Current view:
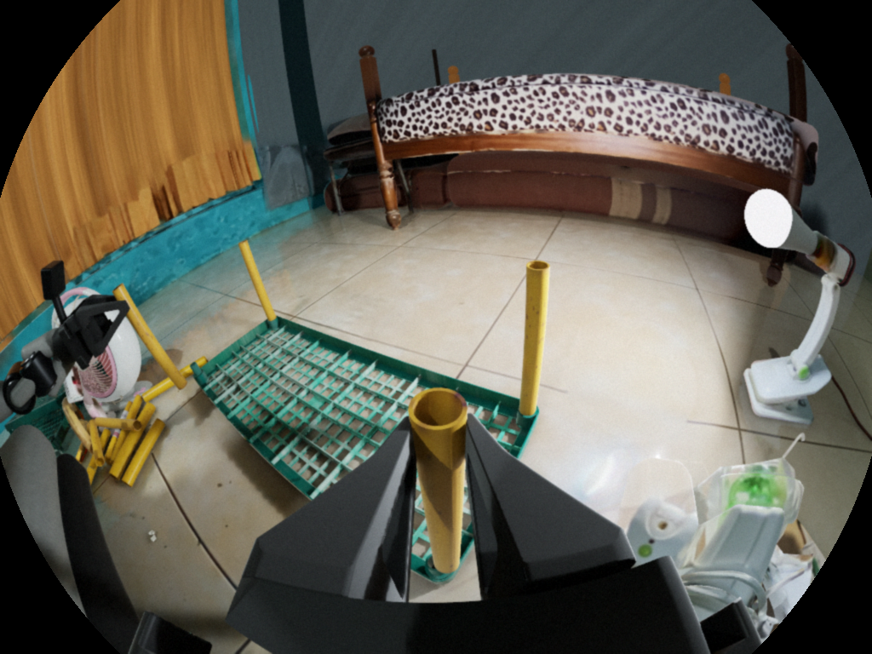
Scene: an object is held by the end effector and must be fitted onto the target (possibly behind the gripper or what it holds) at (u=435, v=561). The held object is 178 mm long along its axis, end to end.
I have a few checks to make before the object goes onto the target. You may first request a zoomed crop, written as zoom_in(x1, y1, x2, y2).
zoom_in(410, 500, 510, 600)
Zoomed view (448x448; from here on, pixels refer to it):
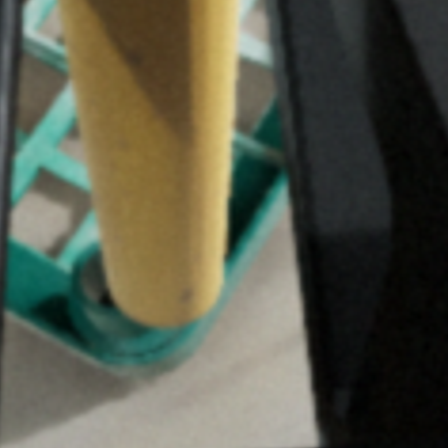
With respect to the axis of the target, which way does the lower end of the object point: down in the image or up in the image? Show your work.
Lower end at (165,278)
50 mm back along its center line: (159,187)
If it were straight, that would be at (132,207)
The difference has a component of 19.0 px up in the image
At about 6.25 px/mm, that's 19.0 / 6.25 = 3.0 mm
Its back end leans asin(3.0 / 50) = 3° that way, so its lower end points down in the image
So: down
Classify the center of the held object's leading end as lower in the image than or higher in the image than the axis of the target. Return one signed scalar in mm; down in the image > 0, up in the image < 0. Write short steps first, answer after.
Lower end at (165,278), target at (114,276)
Gap along the axis ≈ 4.3 mm
Pushed straight on, it lands at (167,283)
Its miss has a component of 8.1 px down in the image
Scale that way ≈ 5.09 px/mm
Offset = 8.1 / 5.09 = 1.6 mm
So: 1.6
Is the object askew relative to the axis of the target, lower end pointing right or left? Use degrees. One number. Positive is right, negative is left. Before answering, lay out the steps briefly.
Lower end at (165,278)
50 mm back along its center line: (159,187)
If it were straight, that would be at (132,207)
The difference has a component of 27.9 px right
At about 7.02 px/mm, that's 27.9 / 7.02 = 4.0 mm
Its back end leans asin(4.0 / 50) = 5° that way, so its lower end points left
So: -5
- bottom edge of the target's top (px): (114,316)
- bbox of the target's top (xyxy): [70, 237, 158, 316]
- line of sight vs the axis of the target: 15°
